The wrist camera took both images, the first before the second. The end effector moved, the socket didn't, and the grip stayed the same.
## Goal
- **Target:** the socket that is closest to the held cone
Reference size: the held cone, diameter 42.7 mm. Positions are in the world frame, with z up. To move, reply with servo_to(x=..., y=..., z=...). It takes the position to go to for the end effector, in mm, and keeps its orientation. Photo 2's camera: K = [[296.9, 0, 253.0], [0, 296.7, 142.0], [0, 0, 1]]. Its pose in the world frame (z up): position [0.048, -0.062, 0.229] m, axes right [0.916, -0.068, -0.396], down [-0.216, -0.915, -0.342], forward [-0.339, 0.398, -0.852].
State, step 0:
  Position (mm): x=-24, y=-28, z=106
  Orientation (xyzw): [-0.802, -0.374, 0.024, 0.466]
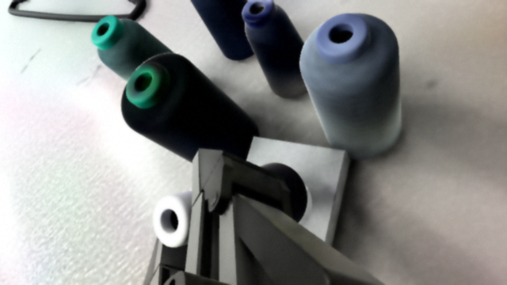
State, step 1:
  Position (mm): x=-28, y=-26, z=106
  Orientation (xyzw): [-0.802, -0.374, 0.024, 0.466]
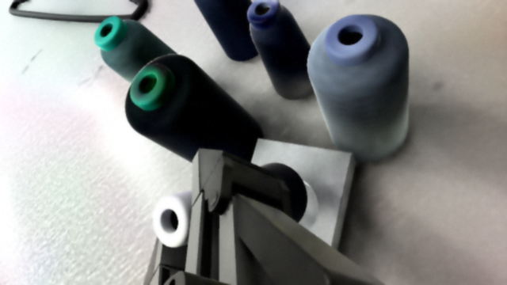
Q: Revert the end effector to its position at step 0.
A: servo_to(x=-24, y=-28, z=106)
